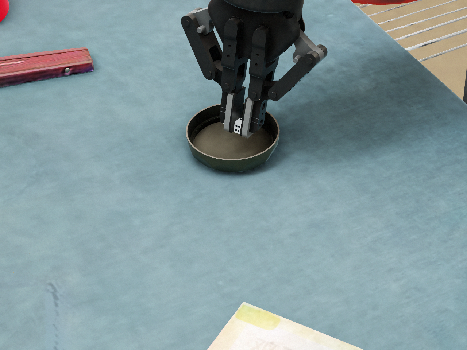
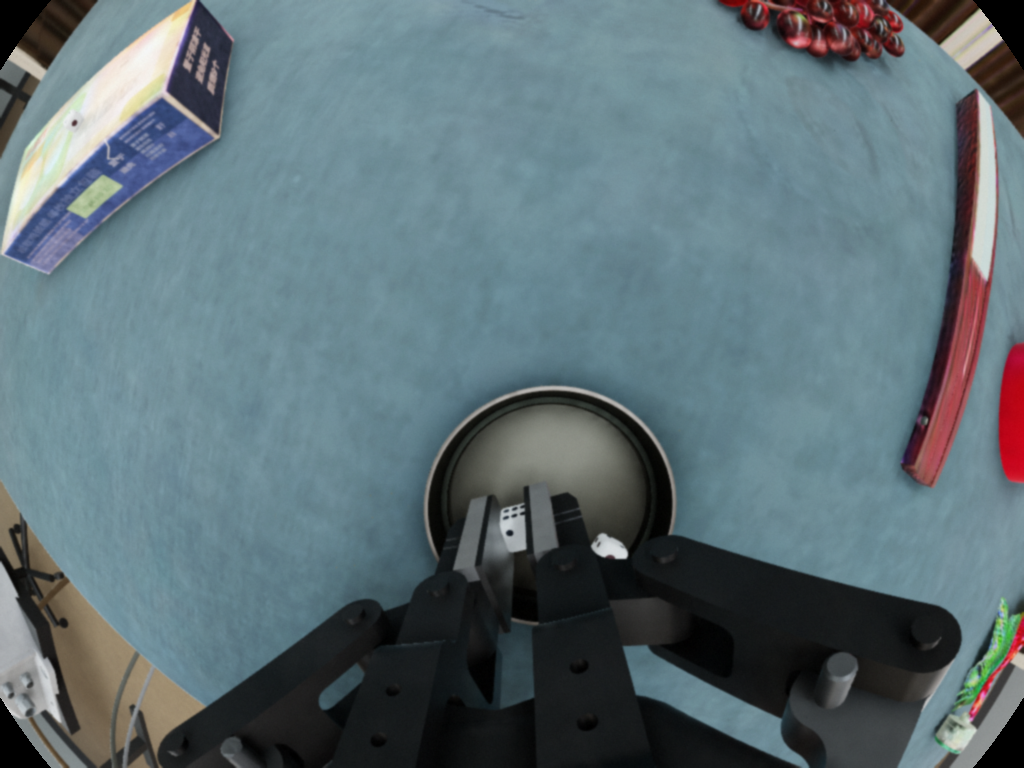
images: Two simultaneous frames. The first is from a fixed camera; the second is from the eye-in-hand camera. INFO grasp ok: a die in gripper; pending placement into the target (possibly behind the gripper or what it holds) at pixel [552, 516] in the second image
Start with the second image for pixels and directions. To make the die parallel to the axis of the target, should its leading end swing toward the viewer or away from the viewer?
away
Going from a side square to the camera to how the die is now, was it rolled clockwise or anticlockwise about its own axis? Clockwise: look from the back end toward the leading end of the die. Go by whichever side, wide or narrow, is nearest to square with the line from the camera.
anticlockwise
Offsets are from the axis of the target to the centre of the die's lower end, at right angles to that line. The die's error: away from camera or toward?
Toward the camera.
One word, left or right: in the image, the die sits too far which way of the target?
left
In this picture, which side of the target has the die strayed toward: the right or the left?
It has strayed toward the left.
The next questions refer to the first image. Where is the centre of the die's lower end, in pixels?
[240, 132]
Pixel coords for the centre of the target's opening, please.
[232, 130]
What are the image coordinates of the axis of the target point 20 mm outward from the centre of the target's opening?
[232, 112]
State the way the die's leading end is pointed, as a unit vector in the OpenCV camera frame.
[-0.14, 0.87, 0.48]
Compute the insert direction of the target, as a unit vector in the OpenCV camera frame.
[0.01, 0.77, 0.64]
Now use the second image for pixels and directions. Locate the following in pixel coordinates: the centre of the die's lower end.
[520, 517]
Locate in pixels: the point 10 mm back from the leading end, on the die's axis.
[520, 535]
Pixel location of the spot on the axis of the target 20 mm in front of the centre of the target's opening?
[556, 537]
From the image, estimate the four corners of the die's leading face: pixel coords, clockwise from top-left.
[498, 507], [532, 498], [541, 527], [508, 535]
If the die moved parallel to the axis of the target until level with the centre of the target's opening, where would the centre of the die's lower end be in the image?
[520, 514]
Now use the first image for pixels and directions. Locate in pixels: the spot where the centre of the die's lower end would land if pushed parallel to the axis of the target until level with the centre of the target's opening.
[240, 135]
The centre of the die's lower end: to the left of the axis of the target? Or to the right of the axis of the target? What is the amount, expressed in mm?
right, 6.9 mm
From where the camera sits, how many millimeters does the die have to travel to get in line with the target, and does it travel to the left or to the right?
6.9 mm, to the left
